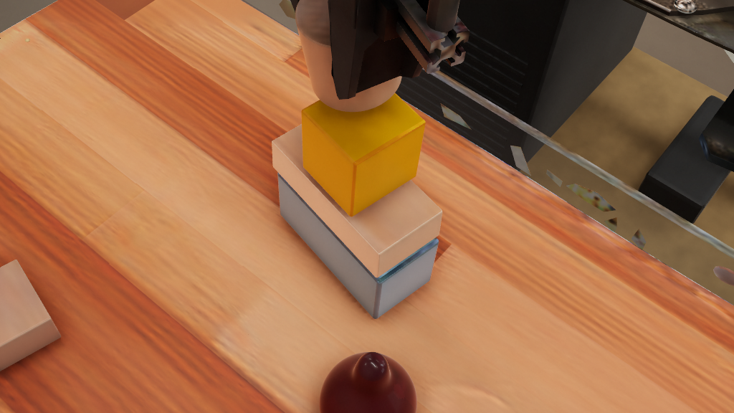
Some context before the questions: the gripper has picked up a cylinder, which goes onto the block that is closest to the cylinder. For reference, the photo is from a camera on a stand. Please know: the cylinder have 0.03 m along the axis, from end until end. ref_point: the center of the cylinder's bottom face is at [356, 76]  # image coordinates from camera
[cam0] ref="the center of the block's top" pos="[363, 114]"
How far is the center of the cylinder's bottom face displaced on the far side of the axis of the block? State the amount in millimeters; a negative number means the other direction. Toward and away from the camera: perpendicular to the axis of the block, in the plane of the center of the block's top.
11

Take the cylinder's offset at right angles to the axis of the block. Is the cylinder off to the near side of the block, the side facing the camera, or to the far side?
far

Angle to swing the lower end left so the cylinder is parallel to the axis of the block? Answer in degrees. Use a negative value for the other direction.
8.4

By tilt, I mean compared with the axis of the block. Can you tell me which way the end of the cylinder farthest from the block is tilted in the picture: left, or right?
Left

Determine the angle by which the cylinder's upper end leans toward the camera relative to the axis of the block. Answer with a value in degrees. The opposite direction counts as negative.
4.5

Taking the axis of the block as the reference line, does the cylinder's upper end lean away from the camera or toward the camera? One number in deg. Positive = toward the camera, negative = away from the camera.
4.5

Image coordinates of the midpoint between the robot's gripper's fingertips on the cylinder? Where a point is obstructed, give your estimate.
[349, 48]

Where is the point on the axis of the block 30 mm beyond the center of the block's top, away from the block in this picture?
[367, 45]

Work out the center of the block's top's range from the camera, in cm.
26.2 cm

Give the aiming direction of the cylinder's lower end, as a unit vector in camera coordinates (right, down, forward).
[0.10, 0.51, 0.85]

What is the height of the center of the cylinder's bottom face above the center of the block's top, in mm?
5 mm

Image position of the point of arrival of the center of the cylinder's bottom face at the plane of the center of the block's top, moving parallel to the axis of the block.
[356, 88]

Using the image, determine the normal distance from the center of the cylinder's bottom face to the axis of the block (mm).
12 mm
